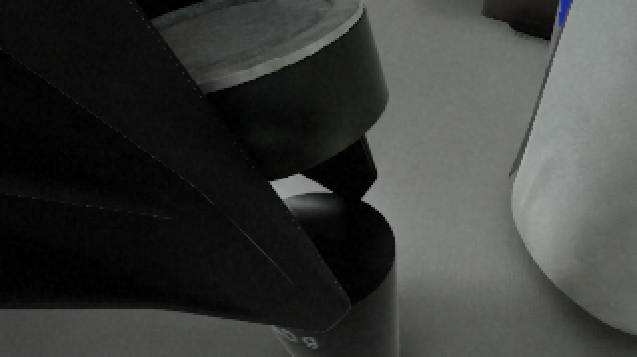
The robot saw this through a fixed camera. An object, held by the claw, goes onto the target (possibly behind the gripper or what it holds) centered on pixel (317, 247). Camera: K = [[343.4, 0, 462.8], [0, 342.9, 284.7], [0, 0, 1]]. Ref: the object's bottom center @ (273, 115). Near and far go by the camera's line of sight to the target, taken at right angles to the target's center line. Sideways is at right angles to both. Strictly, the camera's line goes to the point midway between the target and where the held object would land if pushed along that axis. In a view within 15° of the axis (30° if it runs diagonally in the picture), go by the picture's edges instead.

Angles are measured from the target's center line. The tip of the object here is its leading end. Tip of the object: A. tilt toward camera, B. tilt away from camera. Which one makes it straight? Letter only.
B

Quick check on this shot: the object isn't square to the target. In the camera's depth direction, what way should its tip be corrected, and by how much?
Away from the camera, 11°

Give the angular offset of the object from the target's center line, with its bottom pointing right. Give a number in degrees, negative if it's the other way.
11

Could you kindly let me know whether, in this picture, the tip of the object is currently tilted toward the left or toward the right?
The tip is tilted toward the right.
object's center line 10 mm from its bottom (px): (235, 49)
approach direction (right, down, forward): [-0.14, 0.53, 0.84]
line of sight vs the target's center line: 40°
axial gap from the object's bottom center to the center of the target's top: 36.3 mm
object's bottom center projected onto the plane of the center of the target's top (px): (318, 247)
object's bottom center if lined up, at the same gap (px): (271, 115)
